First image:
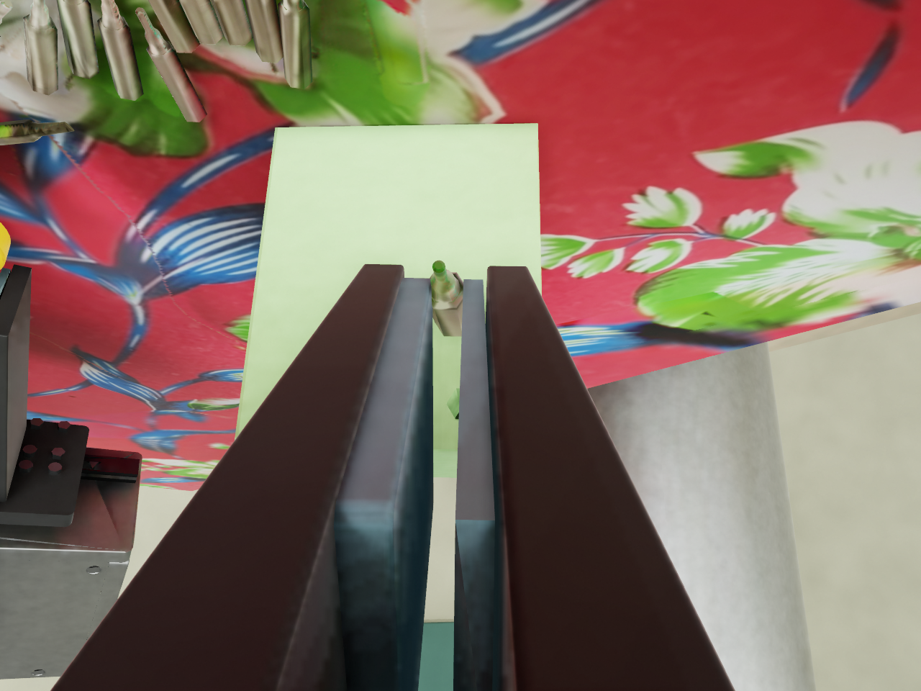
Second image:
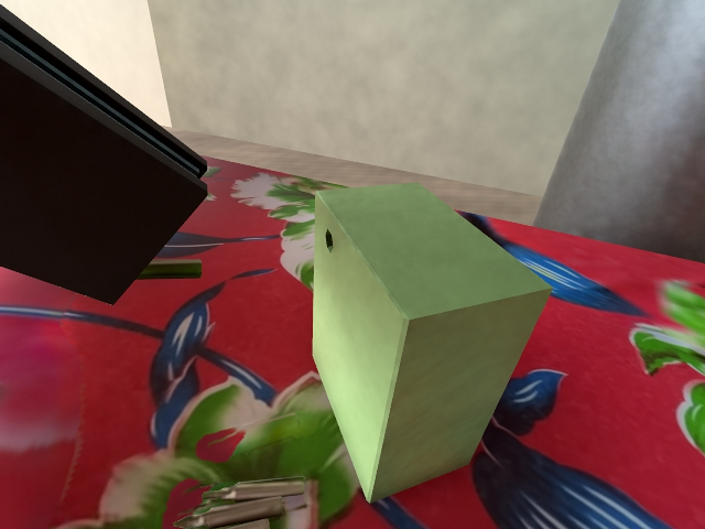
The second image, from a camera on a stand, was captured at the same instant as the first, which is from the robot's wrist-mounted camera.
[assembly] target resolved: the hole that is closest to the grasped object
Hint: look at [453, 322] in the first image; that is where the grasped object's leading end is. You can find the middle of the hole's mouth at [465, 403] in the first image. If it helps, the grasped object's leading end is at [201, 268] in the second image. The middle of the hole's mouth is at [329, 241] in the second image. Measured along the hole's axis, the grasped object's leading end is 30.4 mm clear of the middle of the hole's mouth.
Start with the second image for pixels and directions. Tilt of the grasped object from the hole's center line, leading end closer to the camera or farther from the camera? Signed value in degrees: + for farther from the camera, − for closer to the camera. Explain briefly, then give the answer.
Leading end at [201, 268]
10 mm back along its center line: [151, 269]
If it were straight, that would be at [152, 275]
The difference has a component of 0.6 px closer to the camera
At about 0.8 px/mm, that's 0.6 / 0.8 = 0.7 mm
Its tail end leans asin(0.7 / 10) = 4° that way, so its leading end points farther from the camera
So: +4
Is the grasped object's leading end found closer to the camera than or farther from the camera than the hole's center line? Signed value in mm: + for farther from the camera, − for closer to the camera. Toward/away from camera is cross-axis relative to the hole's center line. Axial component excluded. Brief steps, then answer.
The second image: leading end at [201, 268], hole at [329, 241]
The first image: leading end at [453, 322], hole at [465, 403]
Let g be the gap along the axis, d the offset away from the second image's camera, and s the offset downward in the second image
s ≈ 2.4 mm
In the second image it looks 29.5 mm out along the axis: 0.96 g + 0.28 d = 29.5
In the first image it looks 0.3 mm across the axis (right is positive): 0.92 d - 0.38 s = 0.3
Solving: g = 30.3 mm, d = 1.3 mm
So: +1.3
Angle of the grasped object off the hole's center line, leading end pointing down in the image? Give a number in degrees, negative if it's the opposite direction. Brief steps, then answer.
Leading end at [201, 268]
10 mm back along its center line: [151, 269]
If it were straight, that would be at [152, 275]
The difference has a component of 6.4 px up in the image
At about 4.63 px/mm, that's 6.4 / 4.63 = 1.4 mm
Its tail end leans asin(1.4 / 10) = 8° that way, so its leading end points down in the image
So: +8
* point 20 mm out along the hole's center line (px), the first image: [459, 368]
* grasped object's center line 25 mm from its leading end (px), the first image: [438, 265]
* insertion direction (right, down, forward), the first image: [0.05, 0.33, 0.94]
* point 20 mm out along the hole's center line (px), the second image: [247, 251]
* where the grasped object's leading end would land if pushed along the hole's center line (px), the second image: [329, 250]
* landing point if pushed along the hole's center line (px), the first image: [464, 387]
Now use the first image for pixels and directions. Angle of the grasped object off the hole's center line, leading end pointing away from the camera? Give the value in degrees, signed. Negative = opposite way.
+9
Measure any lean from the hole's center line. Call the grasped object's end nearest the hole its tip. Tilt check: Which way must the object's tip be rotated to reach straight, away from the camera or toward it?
The tip must be rotated 9° toward the camera.
